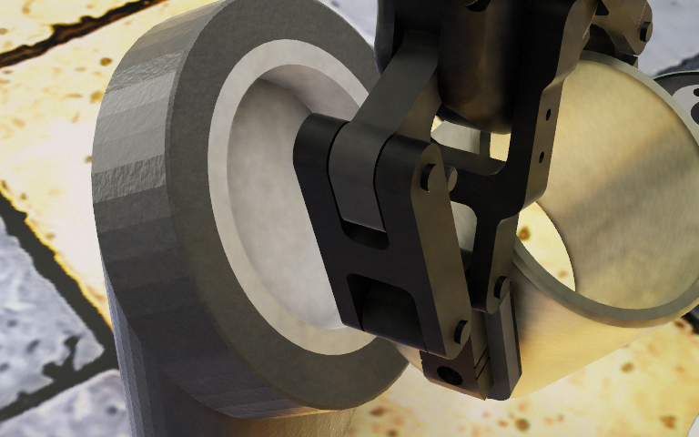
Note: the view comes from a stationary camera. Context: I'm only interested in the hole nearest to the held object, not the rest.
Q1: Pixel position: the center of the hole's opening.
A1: [317, 195]
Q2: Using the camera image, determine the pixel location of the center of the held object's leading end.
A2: [475, 271]
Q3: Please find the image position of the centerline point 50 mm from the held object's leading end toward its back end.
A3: [581, 198]
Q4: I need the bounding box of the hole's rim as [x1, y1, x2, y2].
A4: [226, 64, 396, 328]
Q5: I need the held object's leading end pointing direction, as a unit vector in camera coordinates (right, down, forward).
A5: [-0.42, 0.37, 0.83]
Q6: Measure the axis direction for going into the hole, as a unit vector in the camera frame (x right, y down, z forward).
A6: [-0.79, 0.18, 0.59]
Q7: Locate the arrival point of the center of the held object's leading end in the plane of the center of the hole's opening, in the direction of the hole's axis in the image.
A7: [386, 287]
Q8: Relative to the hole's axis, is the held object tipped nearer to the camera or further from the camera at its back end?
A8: Nearer
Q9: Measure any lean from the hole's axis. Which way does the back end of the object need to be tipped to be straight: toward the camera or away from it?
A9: The back end needs to be tipped away from the camera.
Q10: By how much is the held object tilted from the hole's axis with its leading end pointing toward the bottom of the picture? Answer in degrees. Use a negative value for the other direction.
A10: 15
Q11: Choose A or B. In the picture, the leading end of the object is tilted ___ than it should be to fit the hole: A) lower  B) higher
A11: A
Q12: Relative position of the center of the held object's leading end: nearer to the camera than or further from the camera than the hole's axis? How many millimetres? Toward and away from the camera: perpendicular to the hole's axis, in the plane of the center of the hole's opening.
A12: Further, 21.5 mm
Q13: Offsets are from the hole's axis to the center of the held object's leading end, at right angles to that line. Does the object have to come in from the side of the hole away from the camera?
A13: Yes
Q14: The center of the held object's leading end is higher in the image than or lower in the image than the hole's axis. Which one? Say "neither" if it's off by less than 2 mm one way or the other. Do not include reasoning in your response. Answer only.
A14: Lower
